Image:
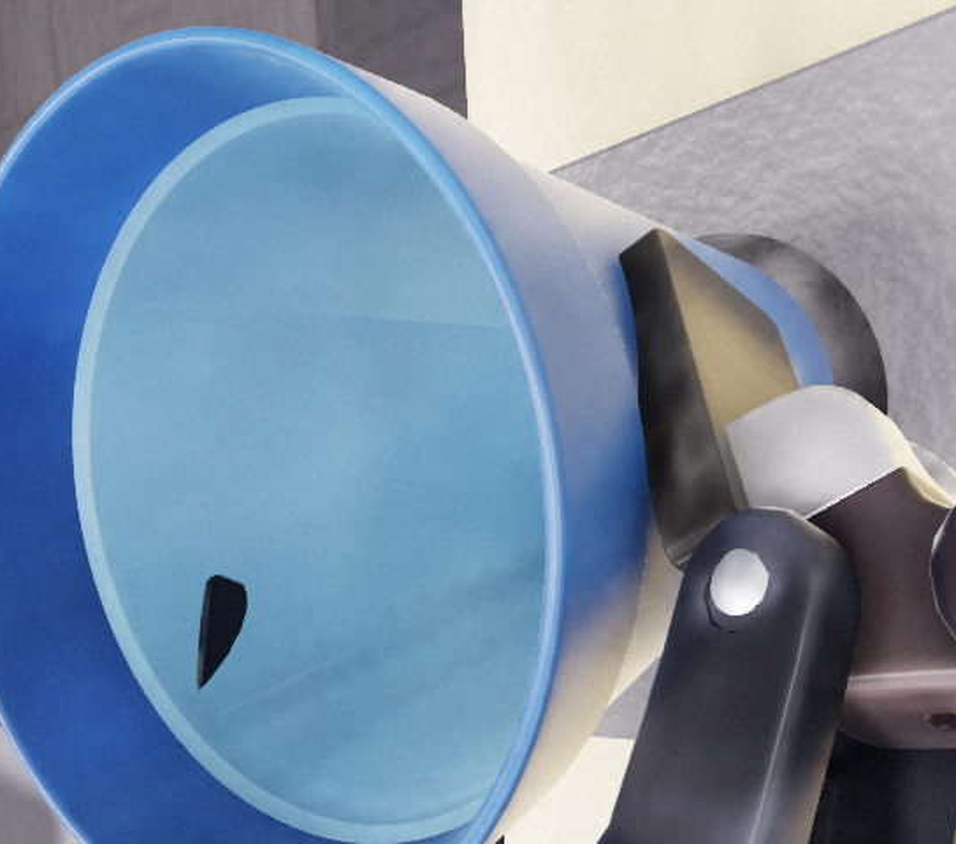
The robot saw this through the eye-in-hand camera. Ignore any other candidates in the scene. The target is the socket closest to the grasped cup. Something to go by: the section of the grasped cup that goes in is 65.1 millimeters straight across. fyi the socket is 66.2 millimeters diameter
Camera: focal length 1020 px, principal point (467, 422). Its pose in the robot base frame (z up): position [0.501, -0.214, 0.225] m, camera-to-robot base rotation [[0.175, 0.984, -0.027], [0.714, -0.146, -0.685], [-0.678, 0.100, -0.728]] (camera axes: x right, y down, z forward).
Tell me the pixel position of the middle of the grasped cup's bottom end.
(677, 408)
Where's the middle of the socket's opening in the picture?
(722, 399)
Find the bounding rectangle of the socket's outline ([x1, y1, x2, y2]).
[589, 232, 886, 561]
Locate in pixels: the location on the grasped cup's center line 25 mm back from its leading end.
(617, 418)
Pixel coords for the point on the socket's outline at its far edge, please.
(591, 421)
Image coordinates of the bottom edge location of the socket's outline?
(751, 561)
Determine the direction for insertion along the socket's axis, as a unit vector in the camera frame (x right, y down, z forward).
[0.68, -0.10, 0.73]
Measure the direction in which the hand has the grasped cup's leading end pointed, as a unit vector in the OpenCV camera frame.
[0.57, -0.08, 0.82]
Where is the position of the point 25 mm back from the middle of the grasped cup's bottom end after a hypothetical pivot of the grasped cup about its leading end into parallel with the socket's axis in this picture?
(600, 422)
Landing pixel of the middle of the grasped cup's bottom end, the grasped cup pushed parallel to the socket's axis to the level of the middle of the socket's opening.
(726, 400)
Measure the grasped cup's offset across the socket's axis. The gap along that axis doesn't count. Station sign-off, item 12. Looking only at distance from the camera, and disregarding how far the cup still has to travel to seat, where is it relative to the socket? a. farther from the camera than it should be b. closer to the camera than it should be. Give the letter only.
b
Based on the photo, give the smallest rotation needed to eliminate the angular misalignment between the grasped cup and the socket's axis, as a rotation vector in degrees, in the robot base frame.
[8, 0, 0]
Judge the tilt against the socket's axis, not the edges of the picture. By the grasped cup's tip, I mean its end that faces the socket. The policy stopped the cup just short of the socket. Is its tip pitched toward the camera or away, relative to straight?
Its tip is pitched away from the camera.
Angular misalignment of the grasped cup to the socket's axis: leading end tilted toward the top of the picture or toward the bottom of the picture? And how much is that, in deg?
0°
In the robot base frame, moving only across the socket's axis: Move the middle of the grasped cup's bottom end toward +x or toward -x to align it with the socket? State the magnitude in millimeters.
0 mm
